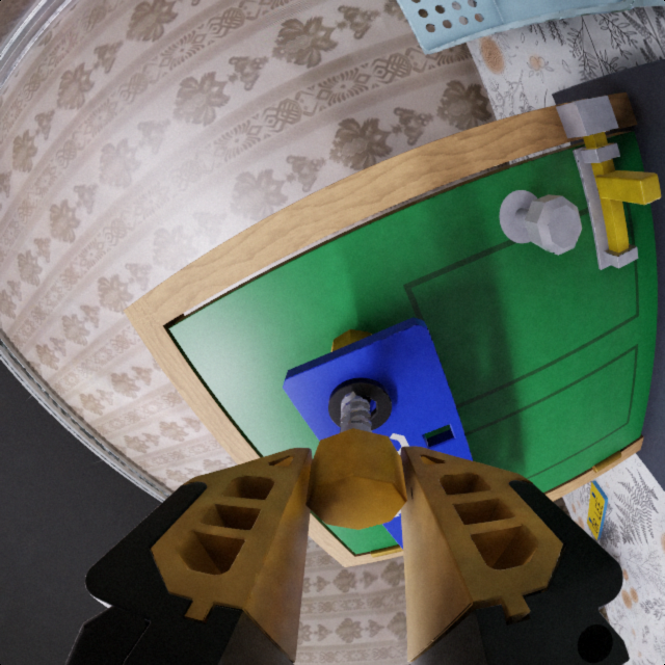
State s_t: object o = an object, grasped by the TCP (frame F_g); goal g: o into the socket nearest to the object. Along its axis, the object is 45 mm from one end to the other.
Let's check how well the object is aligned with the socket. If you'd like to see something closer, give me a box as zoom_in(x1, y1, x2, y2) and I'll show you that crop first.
zoom_in(290, 350, 430, 490)
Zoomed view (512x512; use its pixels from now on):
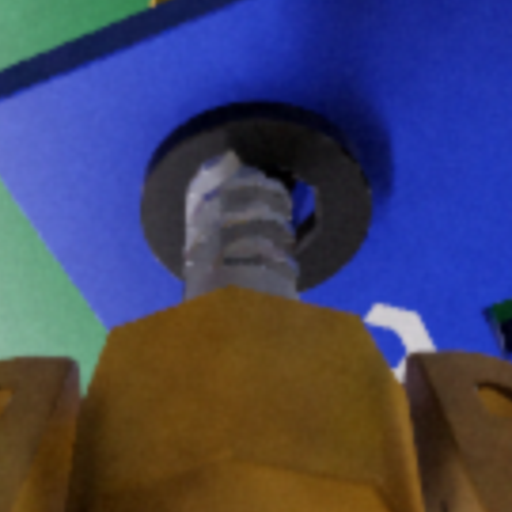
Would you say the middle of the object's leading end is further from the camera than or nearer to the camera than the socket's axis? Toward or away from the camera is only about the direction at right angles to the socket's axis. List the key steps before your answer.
Leading end at [239, 187], socket at [256, 217]
Gap along the axis ≈ 2.6 mm
Pushed straight in, it lands at [238, 172]
Its miss has a component of 45.8 px nearer to the camera
Scale that way ≈ 7.8 px/mm
Offset = 45.8 / 7.8 = 5.9 mm
Final answer: Nearer
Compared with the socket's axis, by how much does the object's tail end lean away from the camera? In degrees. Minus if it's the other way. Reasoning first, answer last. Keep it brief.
If it were straight, the object would be seen about 37° from end-on
It's seen about 37° from end-on
Its tail end leans 37 - 37 = 0°
Final answer: 0
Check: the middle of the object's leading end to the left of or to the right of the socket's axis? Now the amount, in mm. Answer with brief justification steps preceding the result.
Leading end at [239, 187], socket at [256, 217]
Gap along the axis ≈ 2.6 mm
Pushed straight in, it lands at [238, 172]
Its miss has a component of 15.9 px to the left
Scale that way ≈ 9.89 px/mm
Offset = 15.9 / 9.89 = 1.6 mm
Final answer: 1.6 mm left
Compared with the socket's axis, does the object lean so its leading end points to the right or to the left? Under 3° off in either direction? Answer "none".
none
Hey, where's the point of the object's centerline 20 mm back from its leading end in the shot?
[240, 328]
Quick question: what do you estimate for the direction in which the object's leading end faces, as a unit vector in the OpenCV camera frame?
[0.05, -0.42, 0.91]
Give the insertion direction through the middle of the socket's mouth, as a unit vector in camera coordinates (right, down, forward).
[0.04, -0.42, 0.91]
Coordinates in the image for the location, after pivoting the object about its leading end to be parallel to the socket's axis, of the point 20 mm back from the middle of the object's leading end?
[243, 328]
